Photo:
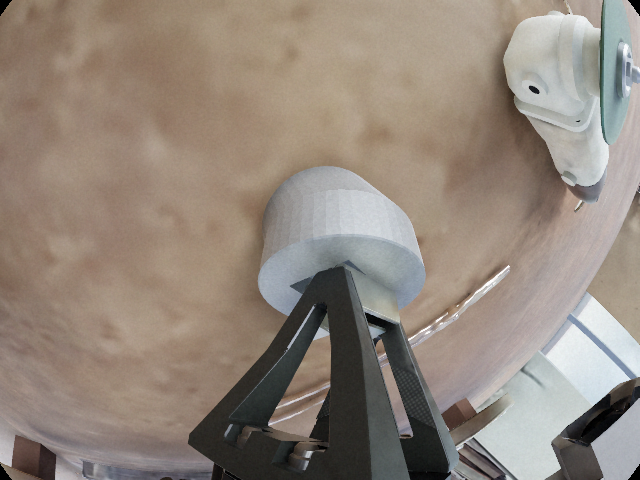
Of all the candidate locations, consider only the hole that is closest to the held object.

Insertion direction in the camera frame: [0.01, -0.75, 0.67]
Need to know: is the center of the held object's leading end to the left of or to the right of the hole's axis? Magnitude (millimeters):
Right, 3.7 mm
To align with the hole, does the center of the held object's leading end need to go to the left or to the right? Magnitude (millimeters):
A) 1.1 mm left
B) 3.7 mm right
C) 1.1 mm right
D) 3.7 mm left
D
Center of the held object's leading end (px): (350, 286)
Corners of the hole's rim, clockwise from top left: (288, 285), (348, 259), (391, 296), (337, 315)
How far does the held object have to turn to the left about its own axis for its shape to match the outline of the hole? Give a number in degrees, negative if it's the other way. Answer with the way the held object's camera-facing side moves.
-11
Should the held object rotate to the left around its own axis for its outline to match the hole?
No
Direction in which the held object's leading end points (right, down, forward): [0.02, -0.76, 0.65]
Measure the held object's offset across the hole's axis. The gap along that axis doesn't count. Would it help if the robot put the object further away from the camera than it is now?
Yes
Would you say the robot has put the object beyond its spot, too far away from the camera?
No
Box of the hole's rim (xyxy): [288, 259, 391, 315]
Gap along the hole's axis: 0.7 mm
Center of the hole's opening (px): (342, 292)
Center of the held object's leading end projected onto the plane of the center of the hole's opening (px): (350, 285)
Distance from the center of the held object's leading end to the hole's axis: 6.7 mm
